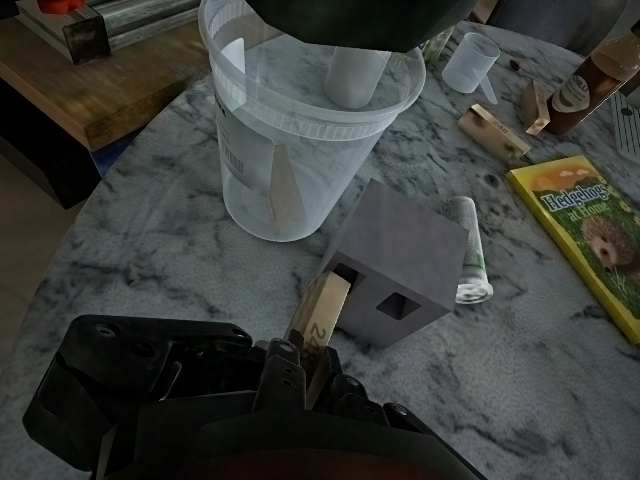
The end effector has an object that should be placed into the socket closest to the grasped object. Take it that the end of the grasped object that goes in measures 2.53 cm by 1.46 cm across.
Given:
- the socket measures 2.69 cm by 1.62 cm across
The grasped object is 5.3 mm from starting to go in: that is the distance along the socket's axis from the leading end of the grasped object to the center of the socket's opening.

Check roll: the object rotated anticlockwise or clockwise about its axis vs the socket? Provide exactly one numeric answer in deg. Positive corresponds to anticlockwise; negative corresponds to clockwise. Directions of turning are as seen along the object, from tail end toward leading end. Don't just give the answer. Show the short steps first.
Across its leading end, its midline runs from (319, 274) to (339, 287)
Matched to the socket, that would run from (318, 275) to (341, 287)
So it's rolled about 15° clockwise
So: -15
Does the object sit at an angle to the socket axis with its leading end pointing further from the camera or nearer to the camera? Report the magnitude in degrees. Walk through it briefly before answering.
If it were straight, the object would be seen about 61° from end-on
It's seen about 67° from end-on
Its tail end leans 67 - 61 = 6° further from the camera, so its leading end points nearer to the camera
So: 6° nearer
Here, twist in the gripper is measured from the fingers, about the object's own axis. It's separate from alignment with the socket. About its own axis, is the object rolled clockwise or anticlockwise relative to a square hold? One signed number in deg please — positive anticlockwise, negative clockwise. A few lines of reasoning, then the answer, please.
Across its leading end, its midline runs from (319, 274) to (339, 287)
Square in the fingers, that would run from (318, 275) to (341, 287)
So it's rolled about 14° clockwise
So: -14
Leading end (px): (329, 281)
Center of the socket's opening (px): (344, 279)
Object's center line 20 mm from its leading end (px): (315, 313)
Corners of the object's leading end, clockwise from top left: (309, 279), (330, 269), (351, 283), (329, 291)
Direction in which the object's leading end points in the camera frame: [0.39, -0.79, 0.48]
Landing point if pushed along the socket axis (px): (333, 273)
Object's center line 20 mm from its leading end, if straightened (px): (315, 312)
